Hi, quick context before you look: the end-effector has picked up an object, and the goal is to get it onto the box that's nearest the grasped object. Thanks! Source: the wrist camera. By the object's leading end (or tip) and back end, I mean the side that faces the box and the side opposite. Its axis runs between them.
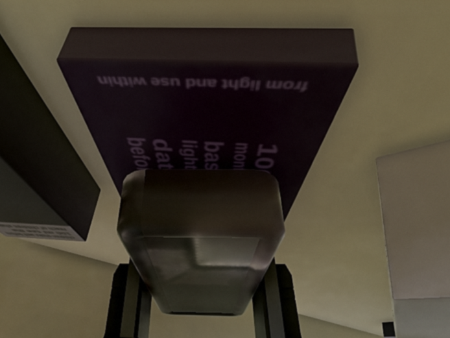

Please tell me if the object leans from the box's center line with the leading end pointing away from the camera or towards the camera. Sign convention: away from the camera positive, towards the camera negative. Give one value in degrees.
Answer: 2

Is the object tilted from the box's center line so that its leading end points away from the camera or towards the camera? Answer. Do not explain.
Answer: Away

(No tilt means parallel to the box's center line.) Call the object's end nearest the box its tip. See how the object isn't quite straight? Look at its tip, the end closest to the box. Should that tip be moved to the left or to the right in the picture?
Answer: Right

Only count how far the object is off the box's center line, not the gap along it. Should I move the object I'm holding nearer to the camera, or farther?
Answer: I should move it nearer.

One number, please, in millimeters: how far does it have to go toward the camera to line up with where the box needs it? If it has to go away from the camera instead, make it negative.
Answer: +7 mm

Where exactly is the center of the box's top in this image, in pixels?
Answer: (202, 225)

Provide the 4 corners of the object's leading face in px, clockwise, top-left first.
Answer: (122, 165), (282, 165), (240, 282), (164, 280)

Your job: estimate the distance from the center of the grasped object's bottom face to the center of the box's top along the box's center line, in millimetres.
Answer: 6 mm

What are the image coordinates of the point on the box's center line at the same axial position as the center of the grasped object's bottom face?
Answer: (201, 237)

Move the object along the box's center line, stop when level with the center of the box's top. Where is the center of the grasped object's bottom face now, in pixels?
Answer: (203, 232)
